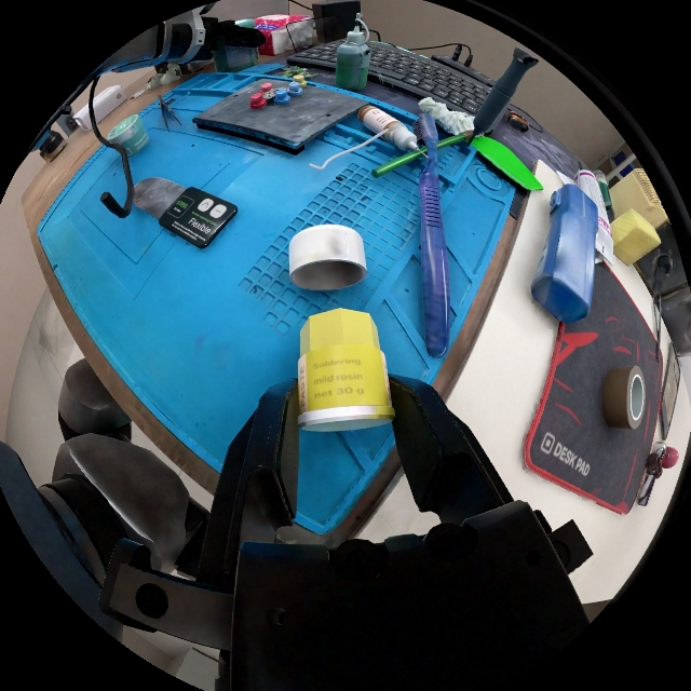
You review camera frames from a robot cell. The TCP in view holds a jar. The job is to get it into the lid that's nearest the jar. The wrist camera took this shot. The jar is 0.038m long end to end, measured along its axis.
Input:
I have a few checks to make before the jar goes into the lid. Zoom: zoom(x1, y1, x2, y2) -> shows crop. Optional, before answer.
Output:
zoom(210, 190, 490, 470)
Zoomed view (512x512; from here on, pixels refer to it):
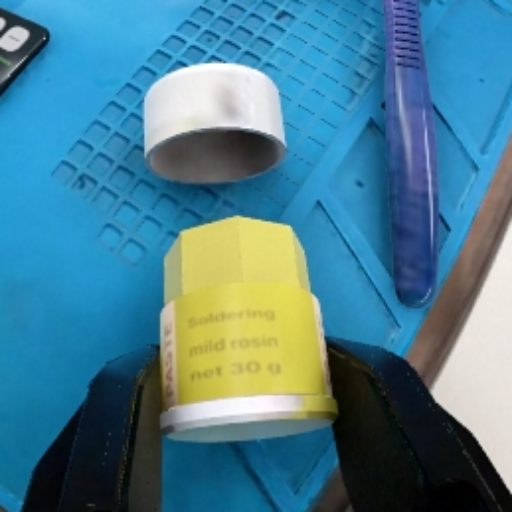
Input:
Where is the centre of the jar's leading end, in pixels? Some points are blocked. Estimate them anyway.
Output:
(234, 254)
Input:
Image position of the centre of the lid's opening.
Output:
(215, 159)
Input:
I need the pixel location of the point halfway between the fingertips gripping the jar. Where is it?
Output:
(240, 350)
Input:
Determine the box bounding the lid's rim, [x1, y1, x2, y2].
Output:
[150, 129, 281, 182]
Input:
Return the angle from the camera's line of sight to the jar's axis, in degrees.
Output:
62°
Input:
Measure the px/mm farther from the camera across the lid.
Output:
1.6
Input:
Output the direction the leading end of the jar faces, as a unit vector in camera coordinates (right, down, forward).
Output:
[-0.09, -0.91, 0.41]
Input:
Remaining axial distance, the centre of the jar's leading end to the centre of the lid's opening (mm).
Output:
25.2 mm
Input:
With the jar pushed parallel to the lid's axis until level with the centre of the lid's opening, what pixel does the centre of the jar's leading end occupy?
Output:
(225, 148)
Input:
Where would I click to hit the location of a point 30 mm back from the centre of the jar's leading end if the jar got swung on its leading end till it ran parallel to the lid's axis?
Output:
(246, 393)
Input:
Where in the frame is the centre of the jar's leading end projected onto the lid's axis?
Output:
(223, 260)
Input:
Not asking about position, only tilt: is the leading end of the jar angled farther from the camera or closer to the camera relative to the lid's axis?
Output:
Farther
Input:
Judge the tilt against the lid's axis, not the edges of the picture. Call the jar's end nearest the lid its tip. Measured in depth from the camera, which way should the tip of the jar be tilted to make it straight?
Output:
Toward the camera
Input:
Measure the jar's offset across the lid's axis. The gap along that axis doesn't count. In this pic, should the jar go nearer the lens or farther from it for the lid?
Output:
Farther
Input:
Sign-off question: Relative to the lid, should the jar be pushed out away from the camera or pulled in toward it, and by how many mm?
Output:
Out away from the camera, 6.1 mm
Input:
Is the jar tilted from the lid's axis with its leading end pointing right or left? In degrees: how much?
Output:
0°
